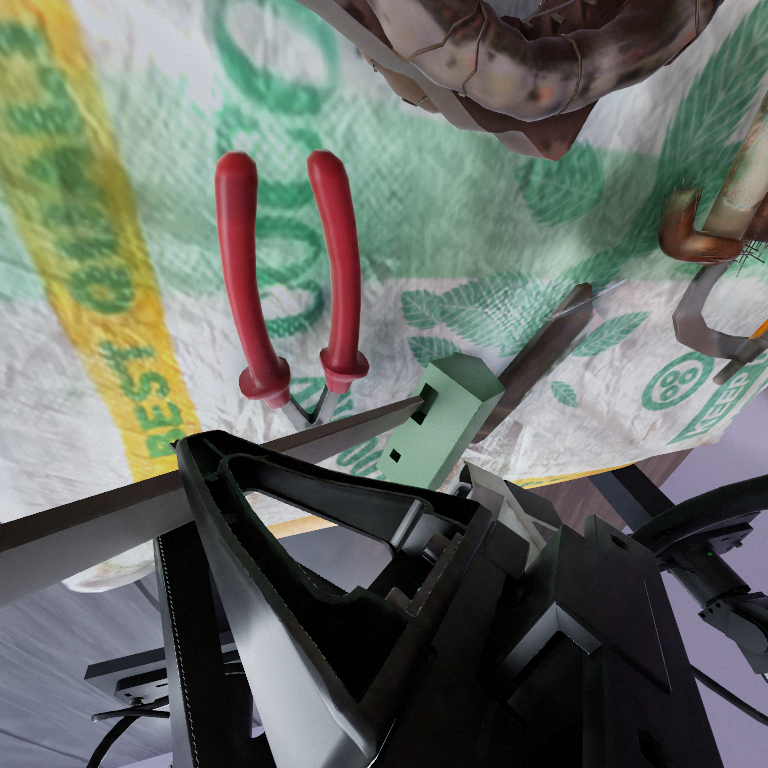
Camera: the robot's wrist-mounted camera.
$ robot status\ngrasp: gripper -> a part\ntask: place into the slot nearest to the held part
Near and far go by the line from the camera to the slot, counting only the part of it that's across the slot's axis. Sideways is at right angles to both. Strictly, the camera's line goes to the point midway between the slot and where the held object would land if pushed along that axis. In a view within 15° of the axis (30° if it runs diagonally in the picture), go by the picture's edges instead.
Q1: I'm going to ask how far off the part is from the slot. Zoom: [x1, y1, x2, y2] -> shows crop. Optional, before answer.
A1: [330, 300, 500, 470]
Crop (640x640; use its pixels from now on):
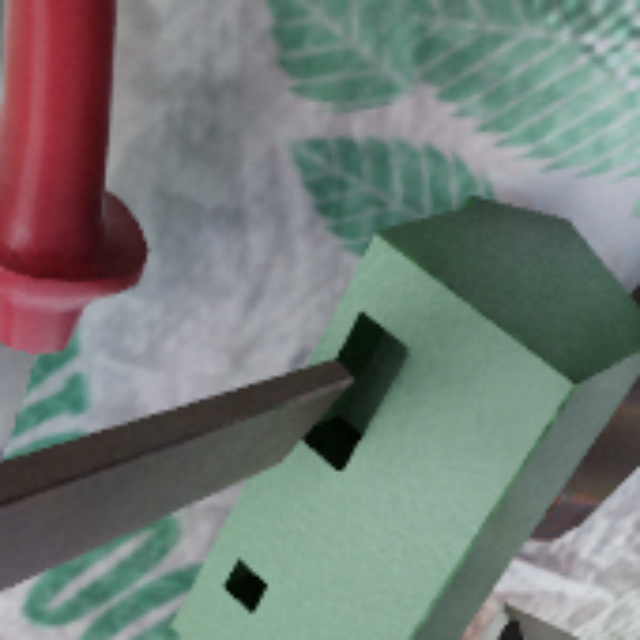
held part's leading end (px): (307, 412)
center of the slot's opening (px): (351, 394)
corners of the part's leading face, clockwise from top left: (336, 357), (356, 378), (280, 465), (260, 444)
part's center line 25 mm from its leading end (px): (236, 440)
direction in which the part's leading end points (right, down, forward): [0.49, -0.10, 0.87]
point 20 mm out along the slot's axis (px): (279, 424)
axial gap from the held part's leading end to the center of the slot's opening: 5 mm
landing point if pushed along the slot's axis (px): (325, 404)
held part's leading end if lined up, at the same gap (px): (333, 401)
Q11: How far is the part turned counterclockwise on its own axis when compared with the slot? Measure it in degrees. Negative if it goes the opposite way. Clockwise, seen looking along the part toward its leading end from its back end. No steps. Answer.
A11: -9
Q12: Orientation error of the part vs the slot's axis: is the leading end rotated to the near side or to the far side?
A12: far side
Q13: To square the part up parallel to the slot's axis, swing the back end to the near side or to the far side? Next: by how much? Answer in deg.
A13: 11° to the far side
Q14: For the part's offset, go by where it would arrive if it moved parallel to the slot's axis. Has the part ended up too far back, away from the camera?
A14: Yes
